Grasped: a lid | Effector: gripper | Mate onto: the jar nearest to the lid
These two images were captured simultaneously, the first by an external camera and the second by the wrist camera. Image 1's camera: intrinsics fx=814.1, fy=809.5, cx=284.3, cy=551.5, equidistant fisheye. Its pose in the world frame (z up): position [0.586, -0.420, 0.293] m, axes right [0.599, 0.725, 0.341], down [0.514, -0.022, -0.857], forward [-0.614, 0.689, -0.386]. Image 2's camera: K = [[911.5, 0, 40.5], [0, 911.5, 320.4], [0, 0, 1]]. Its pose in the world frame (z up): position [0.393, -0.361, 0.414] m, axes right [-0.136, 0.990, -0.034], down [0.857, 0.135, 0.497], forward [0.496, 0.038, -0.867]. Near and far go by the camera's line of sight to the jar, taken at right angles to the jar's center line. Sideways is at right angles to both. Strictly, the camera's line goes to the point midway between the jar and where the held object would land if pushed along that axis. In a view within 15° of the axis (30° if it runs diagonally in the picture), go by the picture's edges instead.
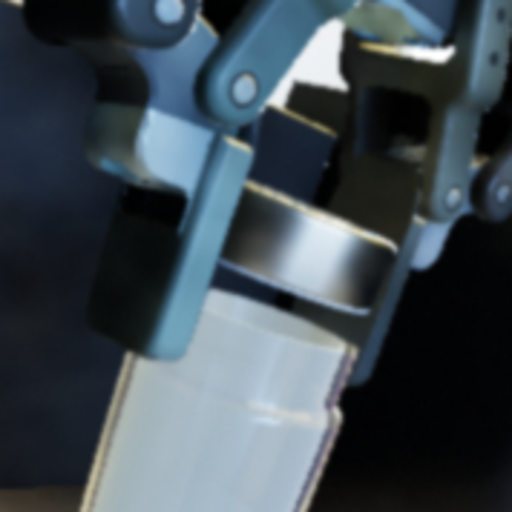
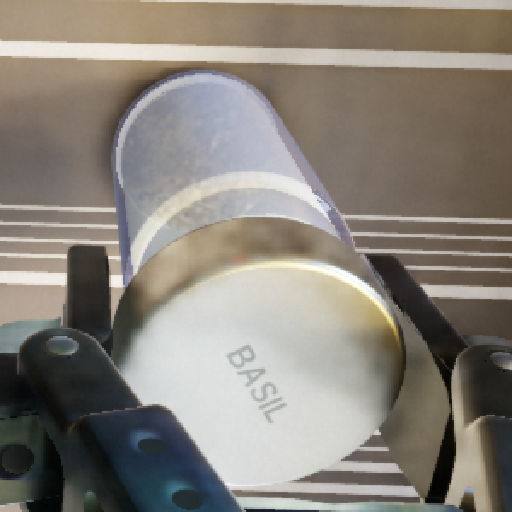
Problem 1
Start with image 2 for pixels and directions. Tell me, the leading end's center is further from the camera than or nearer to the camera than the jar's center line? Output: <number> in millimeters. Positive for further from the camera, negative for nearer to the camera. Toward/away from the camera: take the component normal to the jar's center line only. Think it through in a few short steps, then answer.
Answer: Image 2: leading end at (244, 334), jar at (240, 286)
Image 1: leading end at (259, 264), jar at (239, 372)
Let g be the gap along the axis, d the offset away from image 2's camera, and s the offset to the right in image 2
s ≈ -1.9 mm
In image 2 it looks 7.9 mm out along the axis: 0.49 g + 0.87 d + 0.01 s = 7.9
In image 1 it looks 20.7 mm out along the axis: 0.98 g - 0.07 d + 0.19 s = 20.7
Solving: g = 21.3 mm, d = -2.9 mm
So: -2.9
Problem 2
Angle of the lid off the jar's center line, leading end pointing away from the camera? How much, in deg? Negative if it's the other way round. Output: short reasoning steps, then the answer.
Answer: If it were straight, the lid would be seen about 32° from end-on
It's seen about 36° from end-on
Its tail end leans 36 - 32 = 4° further from the camera, so its leading end points nearer to the camera
So: -4
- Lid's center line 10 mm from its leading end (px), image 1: (280, 216)
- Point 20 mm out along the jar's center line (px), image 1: (274, 276)
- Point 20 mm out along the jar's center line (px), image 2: (259, 340)
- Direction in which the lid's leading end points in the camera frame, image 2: [0.02, -0.55, 0.83]
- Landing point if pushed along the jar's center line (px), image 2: (226, 276)
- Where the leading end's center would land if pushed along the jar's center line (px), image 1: (223, 367)
